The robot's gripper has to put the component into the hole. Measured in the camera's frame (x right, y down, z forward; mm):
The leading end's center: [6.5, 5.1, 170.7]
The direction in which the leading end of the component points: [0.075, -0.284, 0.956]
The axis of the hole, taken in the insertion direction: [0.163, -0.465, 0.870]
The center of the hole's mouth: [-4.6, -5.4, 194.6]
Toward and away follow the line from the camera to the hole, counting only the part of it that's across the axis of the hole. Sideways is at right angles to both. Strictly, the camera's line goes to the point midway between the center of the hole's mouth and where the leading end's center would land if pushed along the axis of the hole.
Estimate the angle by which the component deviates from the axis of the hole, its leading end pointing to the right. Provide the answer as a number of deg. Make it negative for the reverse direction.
-1.4

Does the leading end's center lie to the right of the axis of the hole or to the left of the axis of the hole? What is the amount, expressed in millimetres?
14.1 mm right

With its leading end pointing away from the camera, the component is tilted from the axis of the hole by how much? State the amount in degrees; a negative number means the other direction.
12.5

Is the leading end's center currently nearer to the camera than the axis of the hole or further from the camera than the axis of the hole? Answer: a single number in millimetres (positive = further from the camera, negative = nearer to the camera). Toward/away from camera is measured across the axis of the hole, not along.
-6.3
